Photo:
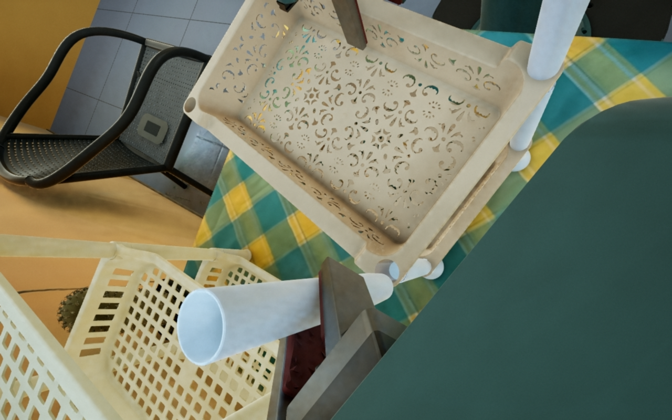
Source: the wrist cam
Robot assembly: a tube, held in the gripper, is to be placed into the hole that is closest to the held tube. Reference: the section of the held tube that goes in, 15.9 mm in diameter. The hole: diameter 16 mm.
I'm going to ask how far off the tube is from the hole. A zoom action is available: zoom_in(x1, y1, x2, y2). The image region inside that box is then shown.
zoom_in(320, 230, 420, 330)
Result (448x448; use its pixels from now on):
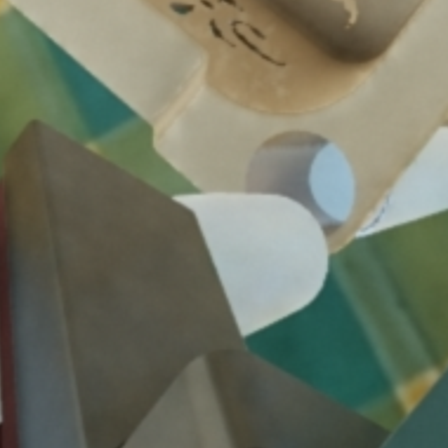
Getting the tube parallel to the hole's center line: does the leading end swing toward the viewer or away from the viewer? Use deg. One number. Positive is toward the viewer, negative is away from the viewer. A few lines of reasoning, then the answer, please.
If it were straight, the tube would be seen about 17° from end-on
It's seen about 22° from end-on
Its back end leans 22 - 17 = 5° away from the viewer, so its leading end points toward the viewer
Answer: -5
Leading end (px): (272,253)
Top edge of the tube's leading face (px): (261,194)
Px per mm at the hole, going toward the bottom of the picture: 7.0
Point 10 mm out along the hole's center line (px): (278,188)
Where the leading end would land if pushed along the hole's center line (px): (315,243)
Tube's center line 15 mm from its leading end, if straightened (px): (236,262)
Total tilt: 5 degrees
